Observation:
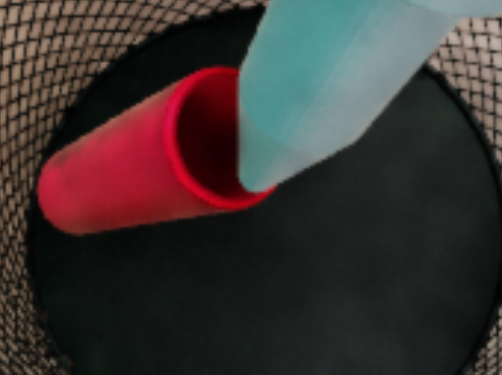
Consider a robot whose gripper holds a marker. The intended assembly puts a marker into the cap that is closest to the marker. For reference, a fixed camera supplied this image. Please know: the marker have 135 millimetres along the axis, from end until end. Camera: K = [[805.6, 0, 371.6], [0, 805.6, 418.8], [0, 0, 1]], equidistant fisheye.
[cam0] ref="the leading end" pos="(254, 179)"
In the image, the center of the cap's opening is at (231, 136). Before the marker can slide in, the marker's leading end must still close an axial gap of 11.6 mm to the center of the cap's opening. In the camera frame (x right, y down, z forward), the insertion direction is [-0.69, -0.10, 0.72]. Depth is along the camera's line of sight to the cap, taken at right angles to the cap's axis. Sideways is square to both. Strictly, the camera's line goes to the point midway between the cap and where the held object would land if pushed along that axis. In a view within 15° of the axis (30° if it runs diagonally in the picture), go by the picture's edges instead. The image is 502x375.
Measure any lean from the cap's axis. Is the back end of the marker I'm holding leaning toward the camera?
Yes.
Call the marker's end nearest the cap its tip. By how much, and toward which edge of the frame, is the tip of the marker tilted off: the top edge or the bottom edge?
24° toward the bottom edge
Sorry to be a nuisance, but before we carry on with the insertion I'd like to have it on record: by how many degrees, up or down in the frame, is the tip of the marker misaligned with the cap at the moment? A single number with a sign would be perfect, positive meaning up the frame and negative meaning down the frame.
-24°
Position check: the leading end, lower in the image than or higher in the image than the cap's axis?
Lower
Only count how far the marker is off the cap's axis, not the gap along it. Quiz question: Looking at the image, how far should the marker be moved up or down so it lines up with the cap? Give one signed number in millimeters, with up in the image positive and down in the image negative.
+4.9 mm
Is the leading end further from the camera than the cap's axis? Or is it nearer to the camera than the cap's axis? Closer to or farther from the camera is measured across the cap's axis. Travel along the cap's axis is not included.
Nearer
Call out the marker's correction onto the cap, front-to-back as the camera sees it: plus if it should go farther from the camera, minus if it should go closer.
+7.0 mm
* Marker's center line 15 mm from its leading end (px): (306, 93)
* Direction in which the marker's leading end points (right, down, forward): [-0.39, 0.20, 0.90]
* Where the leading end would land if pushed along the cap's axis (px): (191, 195)
